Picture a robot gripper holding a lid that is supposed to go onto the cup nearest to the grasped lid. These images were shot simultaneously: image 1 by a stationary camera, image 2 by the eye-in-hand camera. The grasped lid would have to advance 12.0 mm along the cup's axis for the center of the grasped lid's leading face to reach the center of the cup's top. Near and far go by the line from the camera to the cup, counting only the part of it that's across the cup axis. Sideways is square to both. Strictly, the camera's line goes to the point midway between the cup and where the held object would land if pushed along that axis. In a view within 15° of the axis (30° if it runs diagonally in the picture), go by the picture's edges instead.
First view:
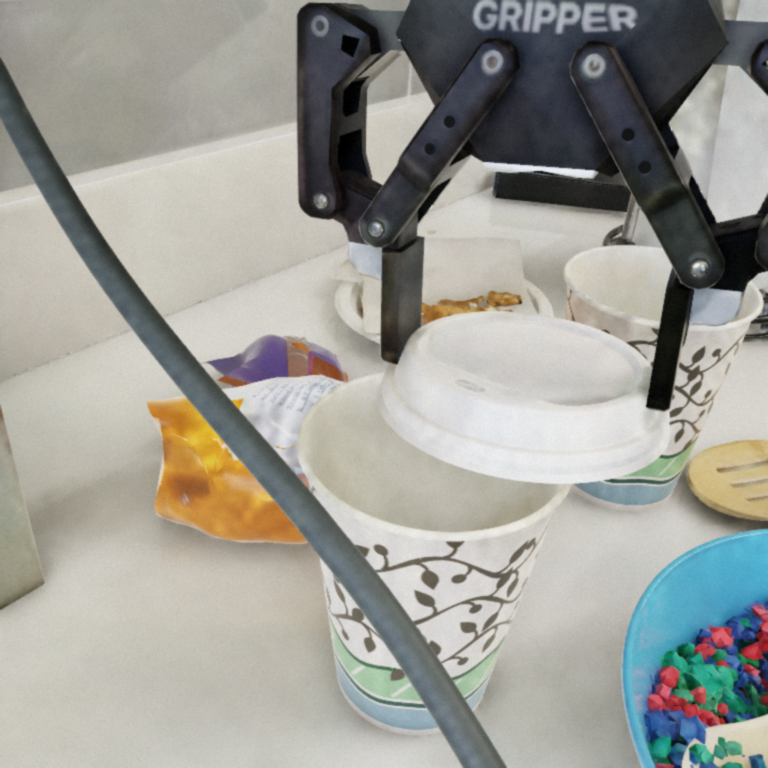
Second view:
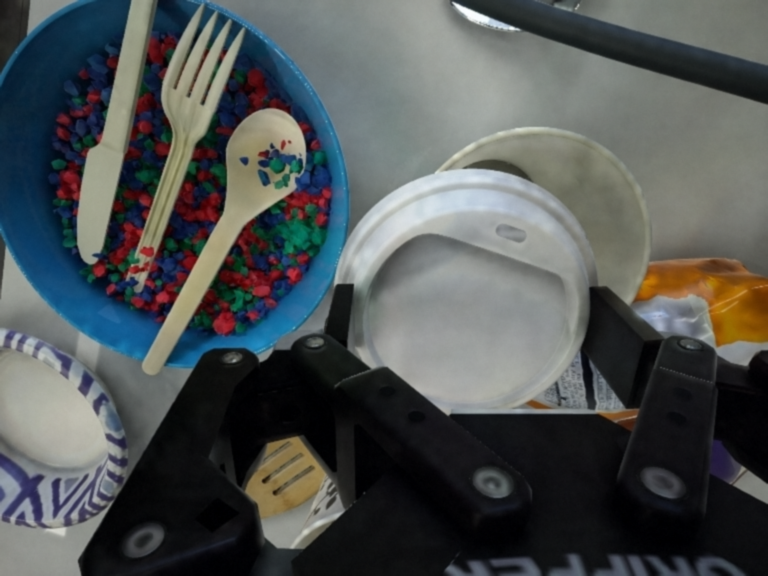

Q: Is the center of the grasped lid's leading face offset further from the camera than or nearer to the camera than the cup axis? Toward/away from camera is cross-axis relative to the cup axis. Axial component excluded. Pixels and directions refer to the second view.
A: further
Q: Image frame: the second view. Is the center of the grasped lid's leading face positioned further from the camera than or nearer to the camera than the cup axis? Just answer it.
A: further
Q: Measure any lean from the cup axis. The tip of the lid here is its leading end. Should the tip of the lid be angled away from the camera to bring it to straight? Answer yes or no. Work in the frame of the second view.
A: yes
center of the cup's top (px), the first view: x=435, y=440
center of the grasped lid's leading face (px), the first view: x=520, y=404
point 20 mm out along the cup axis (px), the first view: x=441, y=387
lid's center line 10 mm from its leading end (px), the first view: x=525, y=375
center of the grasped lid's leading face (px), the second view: x=463, y=300
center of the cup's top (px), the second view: x=525, y=254
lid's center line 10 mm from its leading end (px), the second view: x=466, y=312
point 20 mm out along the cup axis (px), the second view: x=538, y=268
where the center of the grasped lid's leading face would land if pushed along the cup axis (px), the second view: x=460, y=290
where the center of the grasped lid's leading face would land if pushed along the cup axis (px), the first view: x=515, y=434
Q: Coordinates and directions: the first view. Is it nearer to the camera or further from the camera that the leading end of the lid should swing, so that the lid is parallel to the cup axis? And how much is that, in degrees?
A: further, 6°
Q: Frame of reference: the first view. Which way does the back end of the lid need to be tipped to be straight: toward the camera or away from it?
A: The back end needs to be tipped toward the camera.
